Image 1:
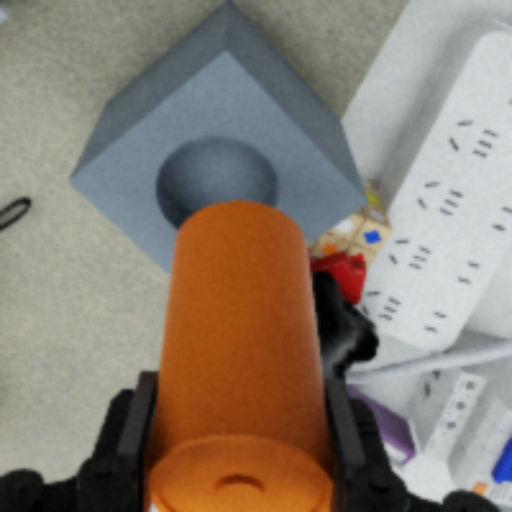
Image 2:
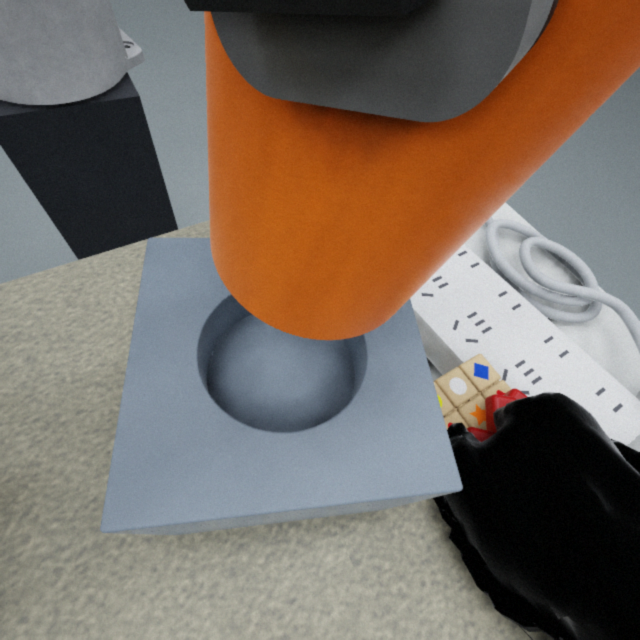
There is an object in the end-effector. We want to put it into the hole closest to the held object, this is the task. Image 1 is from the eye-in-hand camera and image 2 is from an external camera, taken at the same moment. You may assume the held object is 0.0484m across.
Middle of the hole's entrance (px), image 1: (217, 192)
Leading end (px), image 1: (240, 249)
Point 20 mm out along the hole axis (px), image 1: (215, 220)
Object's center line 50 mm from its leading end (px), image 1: (240, 378)
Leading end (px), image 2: (316, 246)
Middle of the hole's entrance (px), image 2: (284, 346)
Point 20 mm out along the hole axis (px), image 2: (287, 313)
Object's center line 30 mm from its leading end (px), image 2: (360, 139)
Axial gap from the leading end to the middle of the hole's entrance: 37.9 mm
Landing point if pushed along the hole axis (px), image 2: (303, 325)
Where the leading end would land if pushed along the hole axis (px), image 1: (240, 192)
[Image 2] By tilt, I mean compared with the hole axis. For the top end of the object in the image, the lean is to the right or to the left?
right
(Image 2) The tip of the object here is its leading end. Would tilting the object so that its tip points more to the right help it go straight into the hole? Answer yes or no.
yes
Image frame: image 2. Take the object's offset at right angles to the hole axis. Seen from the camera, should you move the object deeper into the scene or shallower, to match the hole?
Shallower
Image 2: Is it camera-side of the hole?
No.
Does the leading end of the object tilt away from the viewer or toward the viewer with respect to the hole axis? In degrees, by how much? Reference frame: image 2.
Away, 5 degrees
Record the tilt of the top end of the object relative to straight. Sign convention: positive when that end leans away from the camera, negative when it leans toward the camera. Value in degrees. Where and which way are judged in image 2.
-5°
